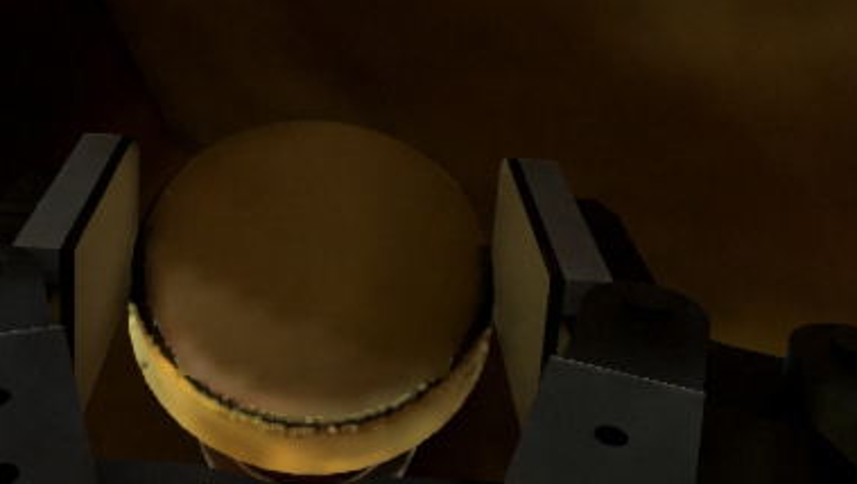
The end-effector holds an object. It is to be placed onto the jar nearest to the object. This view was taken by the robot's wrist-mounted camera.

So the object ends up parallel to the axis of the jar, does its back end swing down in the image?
Yes

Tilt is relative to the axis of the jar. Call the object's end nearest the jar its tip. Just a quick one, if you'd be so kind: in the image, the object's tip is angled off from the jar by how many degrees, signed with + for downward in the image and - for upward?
+15°

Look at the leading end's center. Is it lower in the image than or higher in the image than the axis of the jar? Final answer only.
Lower
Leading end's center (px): [311, 297]
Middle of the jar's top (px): [308, 363]
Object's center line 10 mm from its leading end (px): [313, 258]
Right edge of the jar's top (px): [419, 363]
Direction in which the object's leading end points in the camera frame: [-0.04, 0.72, 0.69]

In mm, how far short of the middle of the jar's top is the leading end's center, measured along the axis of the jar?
Can't tell exactly when looking along the axis: roughly 54 to 78 mm. A side view would settle it.
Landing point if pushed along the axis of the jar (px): [310, 399]
